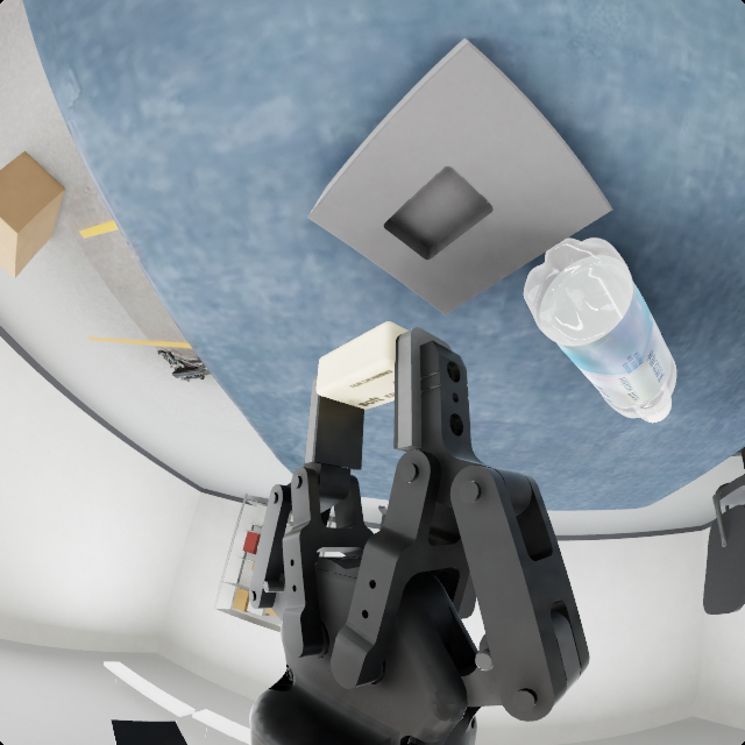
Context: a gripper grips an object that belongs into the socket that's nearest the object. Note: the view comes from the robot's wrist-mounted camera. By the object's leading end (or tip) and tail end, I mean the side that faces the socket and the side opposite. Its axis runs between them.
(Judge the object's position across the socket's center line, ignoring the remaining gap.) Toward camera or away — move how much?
28 mm toward the camera.
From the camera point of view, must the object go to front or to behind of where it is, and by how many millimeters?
To front, 28 mm
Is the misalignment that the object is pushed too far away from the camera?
Yes
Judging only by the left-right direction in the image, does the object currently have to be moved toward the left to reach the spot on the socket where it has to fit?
No
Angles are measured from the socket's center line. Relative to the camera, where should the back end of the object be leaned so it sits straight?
Toward the camera
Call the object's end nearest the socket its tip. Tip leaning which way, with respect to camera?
Toward the camera.
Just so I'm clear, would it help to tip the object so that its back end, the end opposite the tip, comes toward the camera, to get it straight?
Yes
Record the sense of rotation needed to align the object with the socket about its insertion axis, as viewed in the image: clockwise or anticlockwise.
anticlockwise
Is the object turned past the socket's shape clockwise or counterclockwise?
clockwise
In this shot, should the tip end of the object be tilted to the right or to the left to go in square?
It should be tilted to the right.
